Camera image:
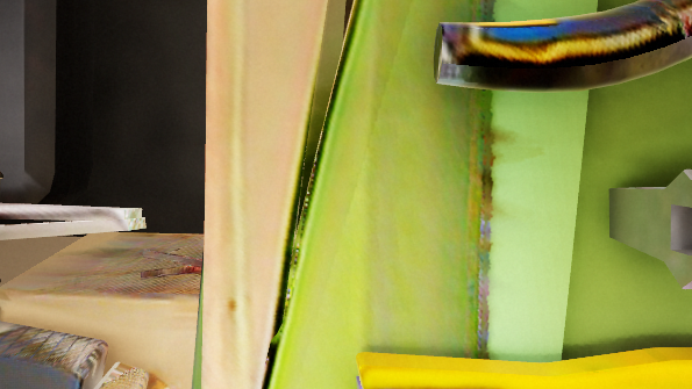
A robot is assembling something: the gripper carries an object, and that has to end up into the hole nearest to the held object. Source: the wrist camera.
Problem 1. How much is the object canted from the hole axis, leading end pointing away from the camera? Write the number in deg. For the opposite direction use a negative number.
-20
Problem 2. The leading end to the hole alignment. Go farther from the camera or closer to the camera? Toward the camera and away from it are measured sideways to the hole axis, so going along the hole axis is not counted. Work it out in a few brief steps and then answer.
Leading end at (137, 219), hole at (682, 229)
Gap along the axis ≈ 99.5 mm
Pushed straight in, it lands at (664, 206)
Its miss has a component of 16.4 px farther from the camera
Scale that way ≈ 2.75 px/mm
Offset = 16.4 / 2.75 = 6.0 mm
Answer: Closer
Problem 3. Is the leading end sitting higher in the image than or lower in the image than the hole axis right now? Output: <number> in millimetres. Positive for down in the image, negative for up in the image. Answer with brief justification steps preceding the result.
Leading end at (137, 219), hole at (682, 229)
Gap along the axis ≈ 99.5 mm
Pushed straight in, it lands at (664, 206)
Its miss has a component of 23.9 px up in the image
Scale that way ≈ 5.38 px/mm
Offset = 23.9 / 5.38 = 4.4 mm
Answer: -4.4
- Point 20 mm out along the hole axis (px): (574, 232)
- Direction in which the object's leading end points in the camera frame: [0.95, -0.04, -0.31]
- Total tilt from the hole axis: 20°
